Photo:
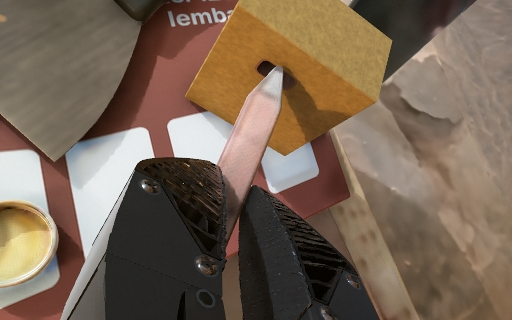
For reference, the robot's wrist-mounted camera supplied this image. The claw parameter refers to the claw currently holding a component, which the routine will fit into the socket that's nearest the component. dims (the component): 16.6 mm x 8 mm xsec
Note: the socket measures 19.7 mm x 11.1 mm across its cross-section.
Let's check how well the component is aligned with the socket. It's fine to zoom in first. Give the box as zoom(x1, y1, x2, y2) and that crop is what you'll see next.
zoom(170, 0, 380, 210)
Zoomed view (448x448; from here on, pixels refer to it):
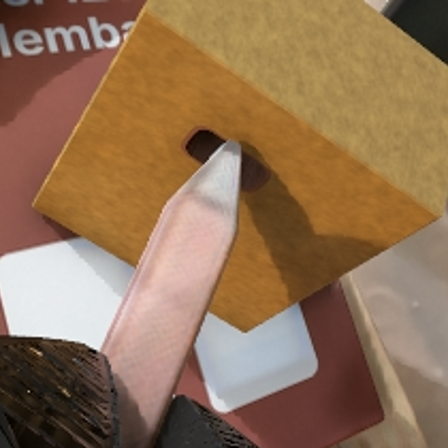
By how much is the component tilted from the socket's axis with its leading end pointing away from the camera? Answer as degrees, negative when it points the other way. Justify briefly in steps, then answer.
If it were straight, the component would be seen about 48° from end-on
It's seen about 54° from end-on
Its back end leans 54 - 48 = 6° further from the camera, so its leading end points nearer to the camera
Answer: -6
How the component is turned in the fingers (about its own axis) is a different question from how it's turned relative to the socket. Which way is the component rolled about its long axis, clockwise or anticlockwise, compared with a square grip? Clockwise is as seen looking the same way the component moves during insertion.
anticlockwise
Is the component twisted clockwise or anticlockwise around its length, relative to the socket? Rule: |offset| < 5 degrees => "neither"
anticlockwise
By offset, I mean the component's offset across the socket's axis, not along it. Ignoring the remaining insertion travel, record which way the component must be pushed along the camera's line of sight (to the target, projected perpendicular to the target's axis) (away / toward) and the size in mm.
Away, 10.7 mm
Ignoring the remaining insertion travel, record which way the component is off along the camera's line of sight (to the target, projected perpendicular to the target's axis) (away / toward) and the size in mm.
Toward, 10.7 mm
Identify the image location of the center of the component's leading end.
(234, 143)
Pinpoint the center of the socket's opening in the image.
(225, 160)
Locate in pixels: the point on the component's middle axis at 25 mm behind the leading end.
(195, 234)
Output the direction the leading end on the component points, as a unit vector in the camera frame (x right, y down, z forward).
[0.36, -0.87, 0.35]
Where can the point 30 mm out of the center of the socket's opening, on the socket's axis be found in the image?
(182, 258)
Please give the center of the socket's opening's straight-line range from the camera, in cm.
18.1 cm
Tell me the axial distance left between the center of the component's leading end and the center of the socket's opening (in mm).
3.5
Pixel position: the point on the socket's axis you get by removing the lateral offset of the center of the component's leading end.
(221, 171)
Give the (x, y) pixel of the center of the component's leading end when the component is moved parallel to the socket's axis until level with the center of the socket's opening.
(239, 131)
